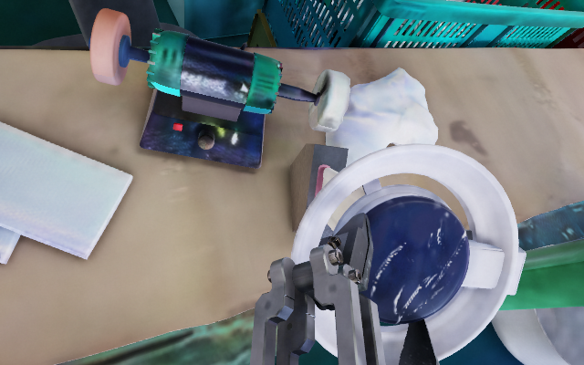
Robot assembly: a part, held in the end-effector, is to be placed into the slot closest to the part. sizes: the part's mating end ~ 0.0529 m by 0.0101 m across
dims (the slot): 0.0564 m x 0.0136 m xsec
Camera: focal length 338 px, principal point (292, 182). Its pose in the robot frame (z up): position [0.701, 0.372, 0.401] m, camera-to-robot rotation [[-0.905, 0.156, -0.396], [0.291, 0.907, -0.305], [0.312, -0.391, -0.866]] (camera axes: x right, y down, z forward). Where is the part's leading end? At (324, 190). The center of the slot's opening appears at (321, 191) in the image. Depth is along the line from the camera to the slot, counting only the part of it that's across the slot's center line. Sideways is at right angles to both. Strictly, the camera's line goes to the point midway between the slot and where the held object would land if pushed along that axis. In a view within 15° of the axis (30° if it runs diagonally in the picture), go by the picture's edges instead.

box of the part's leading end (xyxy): [317, 167, 332, 213]
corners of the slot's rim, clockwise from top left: (319, 166), (330, 167), (323, 215), (312, 214)
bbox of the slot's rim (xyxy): [312, 166, 330, 215]
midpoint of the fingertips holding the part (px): (389, 264)
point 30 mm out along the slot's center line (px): (330, 195)

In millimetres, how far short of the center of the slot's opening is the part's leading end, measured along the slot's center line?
Hard to tell at this size: about 0 to 34 mm. A closer look would help.
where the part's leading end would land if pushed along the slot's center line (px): (320, 189)
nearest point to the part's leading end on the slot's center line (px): (325, 192)
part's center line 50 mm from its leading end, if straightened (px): (342, 198)

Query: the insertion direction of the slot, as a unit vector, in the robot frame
[-0.17, -0.47, -0.86]

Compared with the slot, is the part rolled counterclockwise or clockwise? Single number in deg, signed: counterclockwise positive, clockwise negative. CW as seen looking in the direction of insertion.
0

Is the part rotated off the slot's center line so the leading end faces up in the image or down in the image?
up

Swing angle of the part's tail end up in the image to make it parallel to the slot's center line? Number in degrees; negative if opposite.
+6

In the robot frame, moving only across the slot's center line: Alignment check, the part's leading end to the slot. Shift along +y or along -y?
+y

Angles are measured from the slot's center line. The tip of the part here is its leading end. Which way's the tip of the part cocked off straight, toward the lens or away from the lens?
Away

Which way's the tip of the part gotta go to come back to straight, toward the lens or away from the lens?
Toward

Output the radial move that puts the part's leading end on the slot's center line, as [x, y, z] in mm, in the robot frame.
[-0.6, 2.2, -1.1]
